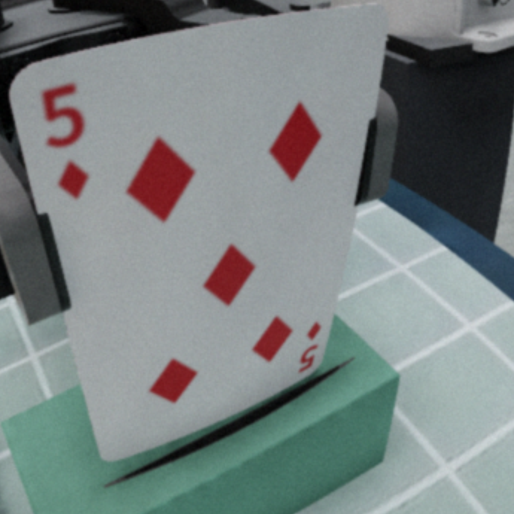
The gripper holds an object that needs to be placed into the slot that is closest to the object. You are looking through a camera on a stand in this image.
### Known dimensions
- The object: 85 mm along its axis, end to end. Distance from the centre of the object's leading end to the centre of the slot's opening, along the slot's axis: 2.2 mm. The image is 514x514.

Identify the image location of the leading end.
[220, 417]

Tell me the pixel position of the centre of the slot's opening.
[240, 423]

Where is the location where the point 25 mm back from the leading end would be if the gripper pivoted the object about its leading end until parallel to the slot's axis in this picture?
[205, 335]

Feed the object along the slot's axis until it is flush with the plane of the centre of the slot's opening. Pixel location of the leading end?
[221, 423]

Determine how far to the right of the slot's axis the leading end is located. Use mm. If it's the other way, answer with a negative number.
-4.3

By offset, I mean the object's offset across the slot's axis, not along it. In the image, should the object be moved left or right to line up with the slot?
Right

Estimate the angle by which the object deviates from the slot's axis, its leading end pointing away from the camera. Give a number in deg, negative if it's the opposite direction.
6

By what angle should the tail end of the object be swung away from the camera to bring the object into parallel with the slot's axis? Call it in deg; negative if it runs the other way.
6

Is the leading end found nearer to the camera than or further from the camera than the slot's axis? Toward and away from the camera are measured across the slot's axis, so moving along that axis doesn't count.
Further

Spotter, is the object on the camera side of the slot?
No

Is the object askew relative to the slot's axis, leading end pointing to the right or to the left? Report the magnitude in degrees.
7 deg left

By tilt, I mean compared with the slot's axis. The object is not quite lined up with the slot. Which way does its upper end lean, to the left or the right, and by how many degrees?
To the right, 7°
